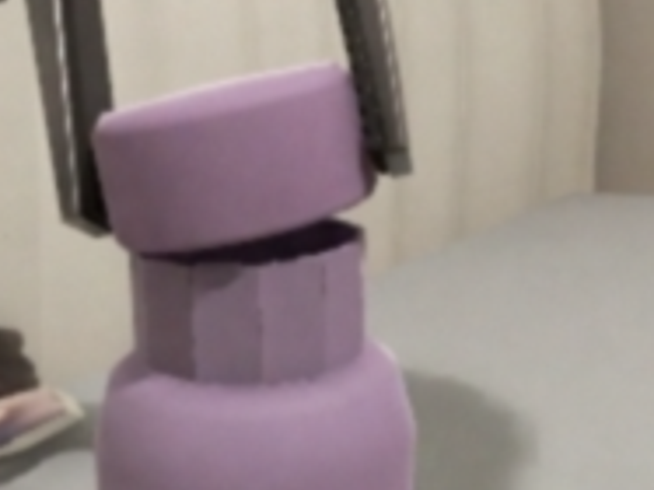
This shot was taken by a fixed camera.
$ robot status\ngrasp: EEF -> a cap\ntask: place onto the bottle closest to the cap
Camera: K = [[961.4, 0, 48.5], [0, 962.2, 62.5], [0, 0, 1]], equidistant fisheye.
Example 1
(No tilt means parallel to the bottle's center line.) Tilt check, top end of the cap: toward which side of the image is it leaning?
Left

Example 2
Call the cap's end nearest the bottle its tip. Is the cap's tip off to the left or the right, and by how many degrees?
The right, 9°
